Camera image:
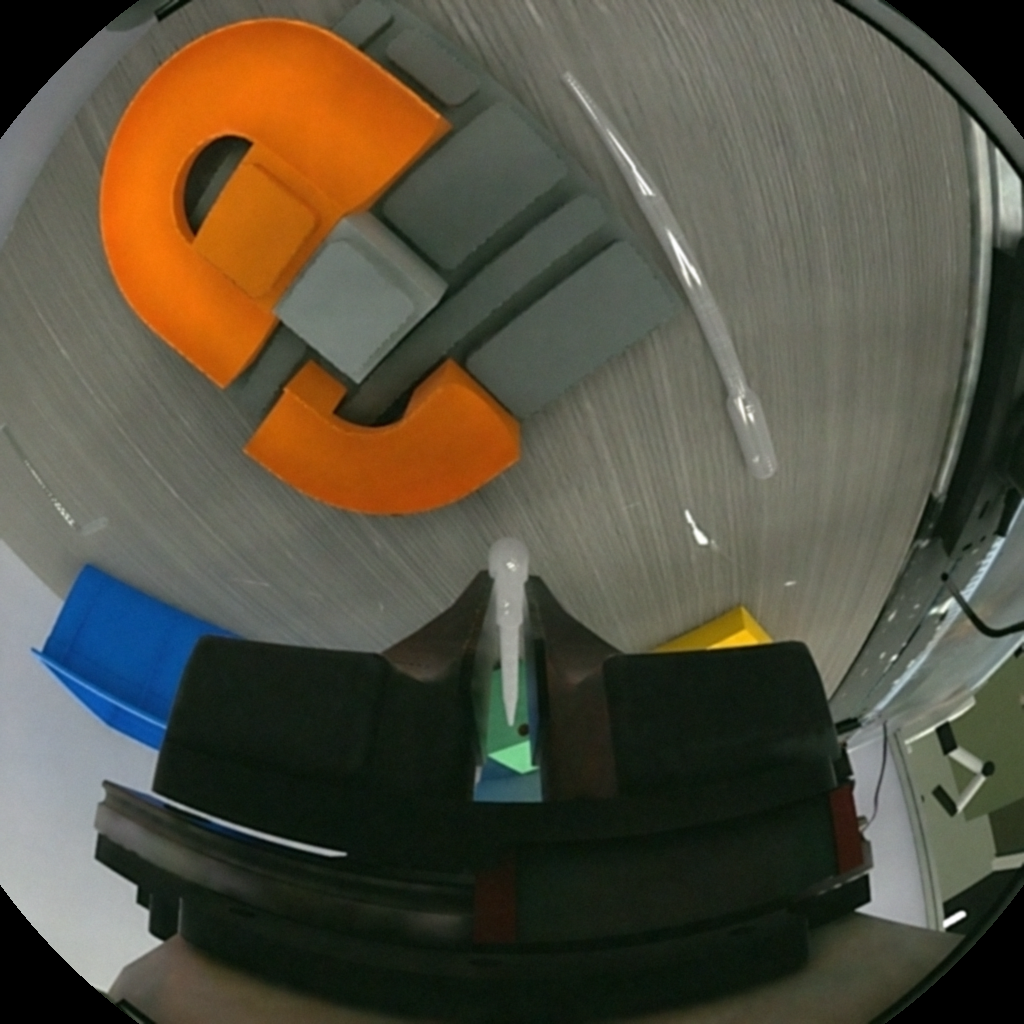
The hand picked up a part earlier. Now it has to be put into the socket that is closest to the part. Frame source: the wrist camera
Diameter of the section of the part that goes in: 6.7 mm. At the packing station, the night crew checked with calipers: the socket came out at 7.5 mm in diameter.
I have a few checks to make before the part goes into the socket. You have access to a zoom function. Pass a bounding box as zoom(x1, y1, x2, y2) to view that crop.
zoom(470, 670, 570, 770)
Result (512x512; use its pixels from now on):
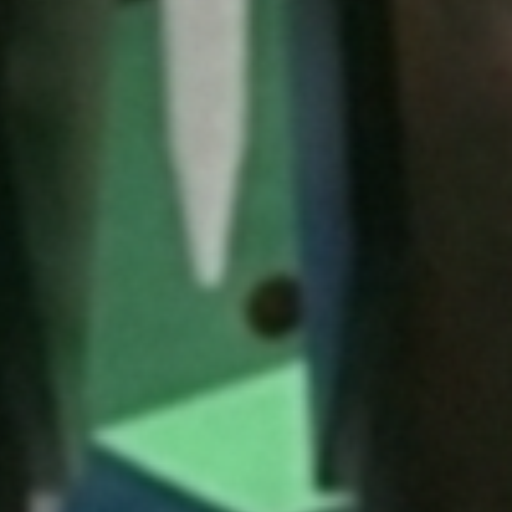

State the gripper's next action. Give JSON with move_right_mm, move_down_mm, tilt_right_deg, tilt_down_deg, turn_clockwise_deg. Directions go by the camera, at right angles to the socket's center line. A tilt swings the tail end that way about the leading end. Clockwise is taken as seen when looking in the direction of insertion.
{"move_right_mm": 7.4, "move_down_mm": 4.3, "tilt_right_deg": -24, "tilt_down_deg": -1, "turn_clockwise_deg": 0}

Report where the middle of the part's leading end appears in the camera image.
(208, 274)

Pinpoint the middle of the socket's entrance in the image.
(277, 307)

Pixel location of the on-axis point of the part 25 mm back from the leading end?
(207, 197)

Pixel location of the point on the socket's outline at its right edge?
(308, 302)

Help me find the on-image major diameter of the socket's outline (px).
65

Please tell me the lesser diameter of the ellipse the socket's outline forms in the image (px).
57

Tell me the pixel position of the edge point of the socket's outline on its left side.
(246, 311)

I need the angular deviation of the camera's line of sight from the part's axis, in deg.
19

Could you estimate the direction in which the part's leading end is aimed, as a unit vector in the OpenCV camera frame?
[0.00, 0.73, 0.68]

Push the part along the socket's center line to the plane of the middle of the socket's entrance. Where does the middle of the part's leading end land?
(217, 280)

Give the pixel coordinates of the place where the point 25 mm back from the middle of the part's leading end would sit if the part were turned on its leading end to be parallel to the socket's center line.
(110, 202)
